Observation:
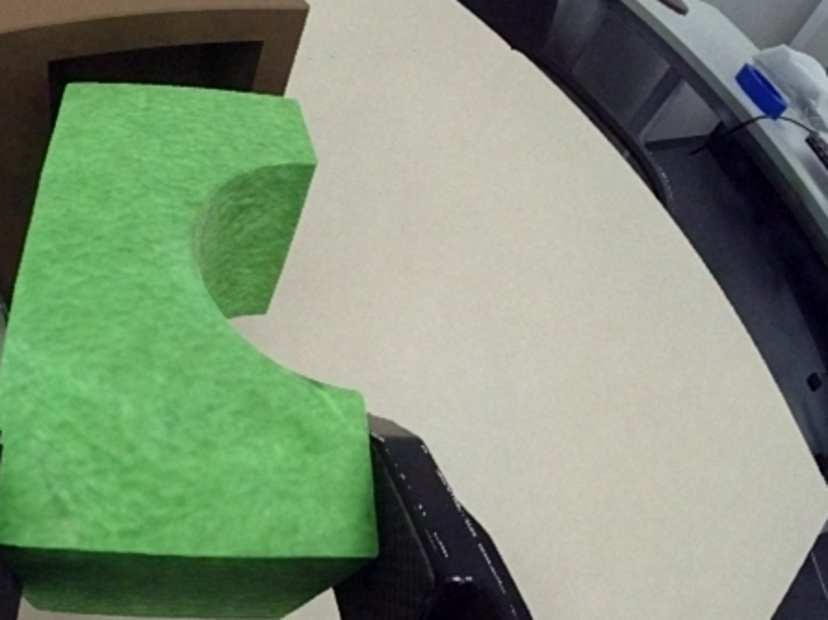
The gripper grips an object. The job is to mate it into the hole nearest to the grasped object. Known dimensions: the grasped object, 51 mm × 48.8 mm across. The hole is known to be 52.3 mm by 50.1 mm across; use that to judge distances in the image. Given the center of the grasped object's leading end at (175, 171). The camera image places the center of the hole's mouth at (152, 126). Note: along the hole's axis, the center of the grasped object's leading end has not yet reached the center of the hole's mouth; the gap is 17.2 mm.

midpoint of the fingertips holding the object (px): (169, 408)
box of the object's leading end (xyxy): [67, 81, 299, 248]
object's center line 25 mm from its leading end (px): (174, 242)
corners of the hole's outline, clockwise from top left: (47, 61), (263, 40), (229, 179), (57, 209)
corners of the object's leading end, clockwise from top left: (67, 81), (299, 98), (260, 248), (76, 237)
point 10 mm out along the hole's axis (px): (165, 151)
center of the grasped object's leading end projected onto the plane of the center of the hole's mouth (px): (153, 128)
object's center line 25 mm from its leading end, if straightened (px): (212, 247)

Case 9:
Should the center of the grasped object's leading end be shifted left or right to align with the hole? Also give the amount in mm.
0 mm

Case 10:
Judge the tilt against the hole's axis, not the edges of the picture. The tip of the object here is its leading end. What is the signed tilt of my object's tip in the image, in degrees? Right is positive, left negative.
16°

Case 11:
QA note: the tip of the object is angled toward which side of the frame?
Right

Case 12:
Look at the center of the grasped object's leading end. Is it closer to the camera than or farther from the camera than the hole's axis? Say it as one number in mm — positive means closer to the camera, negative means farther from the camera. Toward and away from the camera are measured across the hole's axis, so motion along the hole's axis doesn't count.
-1

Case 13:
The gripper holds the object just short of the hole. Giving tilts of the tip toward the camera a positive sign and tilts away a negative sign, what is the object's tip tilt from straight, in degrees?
-13°

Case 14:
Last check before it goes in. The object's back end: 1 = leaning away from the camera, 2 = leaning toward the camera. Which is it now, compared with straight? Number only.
2

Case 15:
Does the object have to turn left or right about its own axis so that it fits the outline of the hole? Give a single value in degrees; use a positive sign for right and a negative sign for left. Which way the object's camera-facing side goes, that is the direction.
+1
